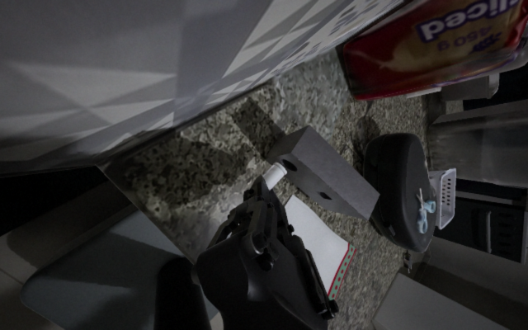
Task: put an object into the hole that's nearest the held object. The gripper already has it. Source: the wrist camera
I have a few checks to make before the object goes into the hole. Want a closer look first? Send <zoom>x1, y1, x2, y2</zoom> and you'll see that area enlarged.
<zoom>240, 120, 340, 220</zoom>
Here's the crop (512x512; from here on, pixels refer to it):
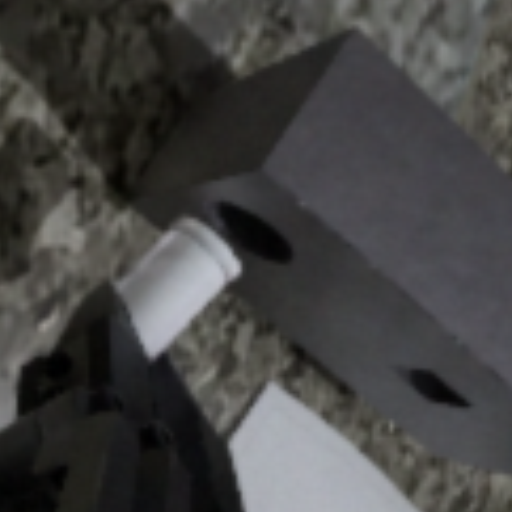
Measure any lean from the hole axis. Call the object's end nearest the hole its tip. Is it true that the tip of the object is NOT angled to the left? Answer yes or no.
yes
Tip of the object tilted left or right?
Right
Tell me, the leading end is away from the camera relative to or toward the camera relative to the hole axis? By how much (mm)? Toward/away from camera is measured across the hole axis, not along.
Hard to tell from this view: somewhere between 7.0 mm toward and 5.0 mm away. A closer look or another angle would help.
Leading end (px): (210, 243)
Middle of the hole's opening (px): (248, 232)
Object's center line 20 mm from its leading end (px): (148, 306)
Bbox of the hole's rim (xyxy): [204, 200, 293, 262]
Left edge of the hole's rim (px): (204, 204)
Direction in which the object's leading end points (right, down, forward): [0.69, -0.70, 0.20]
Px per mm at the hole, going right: 4.5
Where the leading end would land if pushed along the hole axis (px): (225, 220)
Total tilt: 10°
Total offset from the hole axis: 5.8 mm
